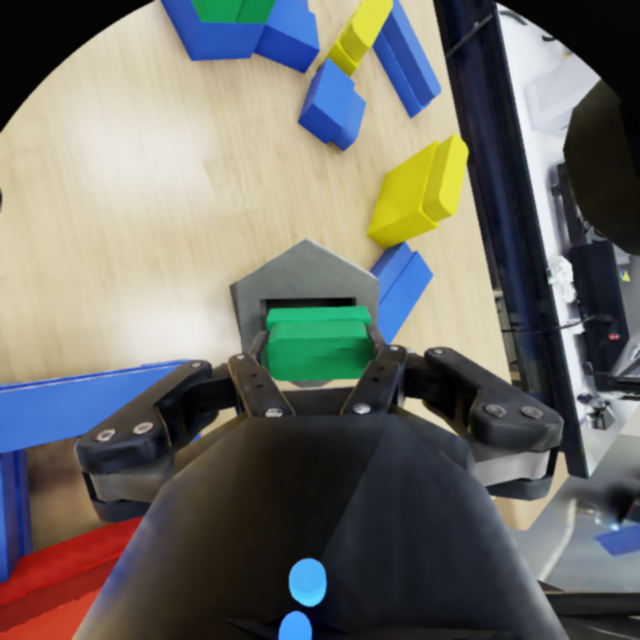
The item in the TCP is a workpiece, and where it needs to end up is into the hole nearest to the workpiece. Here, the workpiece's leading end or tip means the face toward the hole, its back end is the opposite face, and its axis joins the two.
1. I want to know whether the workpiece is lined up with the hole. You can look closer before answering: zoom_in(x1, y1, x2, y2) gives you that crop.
zoom_in(190, 210, 410, 430)
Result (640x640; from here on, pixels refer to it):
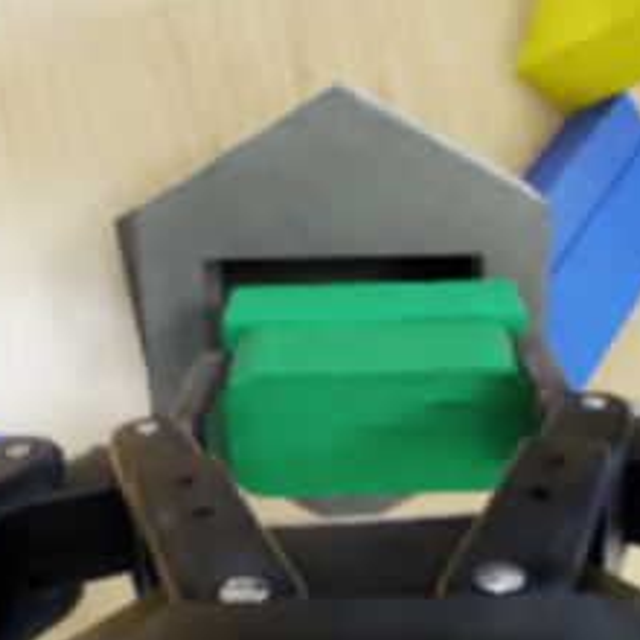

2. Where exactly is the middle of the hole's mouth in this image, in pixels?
[344, 325]

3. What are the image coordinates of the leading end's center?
[374, 345]

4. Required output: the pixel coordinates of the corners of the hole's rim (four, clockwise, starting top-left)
[201, 259], [483, 254], [481, 388], [212, 393]

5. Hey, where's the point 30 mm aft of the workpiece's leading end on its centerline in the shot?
[376, 410]

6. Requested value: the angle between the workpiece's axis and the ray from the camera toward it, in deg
26 degrees

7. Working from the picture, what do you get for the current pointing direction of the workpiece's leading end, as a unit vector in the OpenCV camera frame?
[-0.02, -0.41, 0.91]

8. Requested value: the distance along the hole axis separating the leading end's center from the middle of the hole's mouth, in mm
6.7 mm

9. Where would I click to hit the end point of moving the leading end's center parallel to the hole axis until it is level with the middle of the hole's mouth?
[373, 336]

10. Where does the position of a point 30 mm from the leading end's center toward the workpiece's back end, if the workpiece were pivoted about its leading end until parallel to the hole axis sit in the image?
[375, 394]

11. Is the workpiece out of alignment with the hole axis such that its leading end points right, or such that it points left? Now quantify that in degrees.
left, 1 degree

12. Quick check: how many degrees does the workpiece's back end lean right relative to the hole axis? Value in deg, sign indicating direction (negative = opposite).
1

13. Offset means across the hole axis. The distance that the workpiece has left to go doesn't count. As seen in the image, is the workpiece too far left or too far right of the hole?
Too far right

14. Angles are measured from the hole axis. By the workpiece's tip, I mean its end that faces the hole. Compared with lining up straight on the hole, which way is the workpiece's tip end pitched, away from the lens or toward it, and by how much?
Toward the lens, 7°

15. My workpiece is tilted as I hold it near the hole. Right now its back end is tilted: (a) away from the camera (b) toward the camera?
a

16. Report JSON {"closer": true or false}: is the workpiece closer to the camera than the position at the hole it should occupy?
{"closer": false}

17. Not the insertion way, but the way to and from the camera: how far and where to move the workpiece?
2.5 mm closer to the camera
